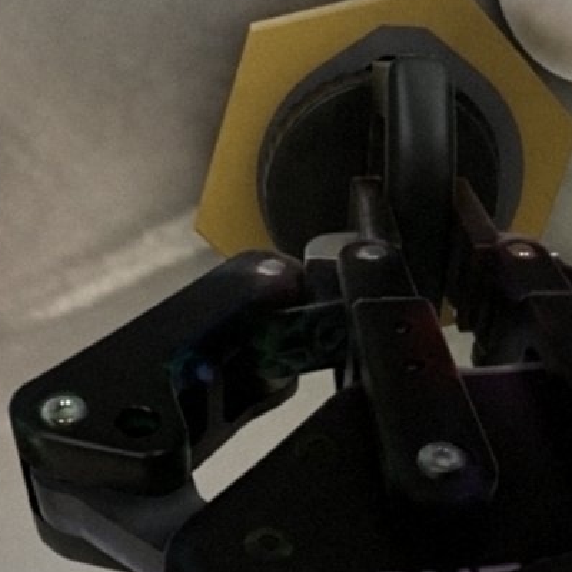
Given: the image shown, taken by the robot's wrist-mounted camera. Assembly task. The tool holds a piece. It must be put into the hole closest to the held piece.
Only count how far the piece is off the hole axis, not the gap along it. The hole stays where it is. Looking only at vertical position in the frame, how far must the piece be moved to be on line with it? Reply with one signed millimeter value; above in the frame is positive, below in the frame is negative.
-1.0 mm
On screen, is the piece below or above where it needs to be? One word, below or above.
above
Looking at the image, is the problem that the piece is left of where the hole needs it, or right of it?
It's left of it.
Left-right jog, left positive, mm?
-6.8 mm
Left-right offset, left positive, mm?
6.8 mm
